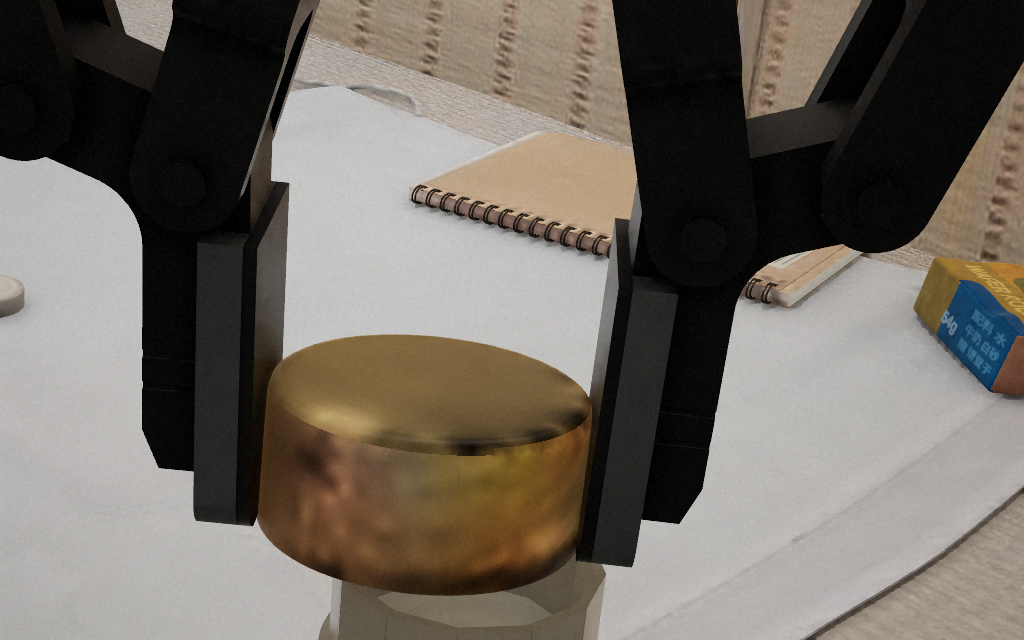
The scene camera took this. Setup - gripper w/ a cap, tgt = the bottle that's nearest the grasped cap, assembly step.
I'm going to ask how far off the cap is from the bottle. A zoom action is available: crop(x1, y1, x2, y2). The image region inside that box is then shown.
crop(100, 20, 720, 640)
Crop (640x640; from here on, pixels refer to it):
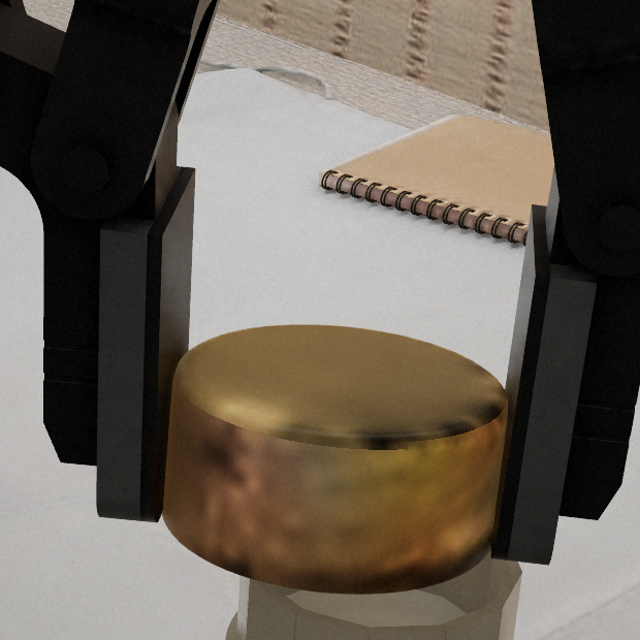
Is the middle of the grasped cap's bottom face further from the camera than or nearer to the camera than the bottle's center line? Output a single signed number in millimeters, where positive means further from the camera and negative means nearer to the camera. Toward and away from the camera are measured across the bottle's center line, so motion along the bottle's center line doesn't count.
-1.9
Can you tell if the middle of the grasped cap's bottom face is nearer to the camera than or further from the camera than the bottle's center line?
nearer
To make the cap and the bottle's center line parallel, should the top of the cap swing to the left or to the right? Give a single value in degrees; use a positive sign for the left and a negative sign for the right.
1
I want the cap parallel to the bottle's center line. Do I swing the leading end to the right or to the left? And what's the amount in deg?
right, 1°
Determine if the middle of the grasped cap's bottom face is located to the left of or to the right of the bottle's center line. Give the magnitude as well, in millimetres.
left, 6.9 mm
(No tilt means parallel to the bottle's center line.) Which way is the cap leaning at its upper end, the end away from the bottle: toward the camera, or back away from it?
Back away from it
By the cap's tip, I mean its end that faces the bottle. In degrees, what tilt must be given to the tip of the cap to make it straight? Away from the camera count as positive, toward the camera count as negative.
+5°
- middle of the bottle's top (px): [382, 555]
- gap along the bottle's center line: 5.7 mm
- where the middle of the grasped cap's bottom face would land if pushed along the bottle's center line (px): [326, 559]
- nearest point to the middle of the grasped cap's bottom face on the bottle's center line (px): [386, 515]
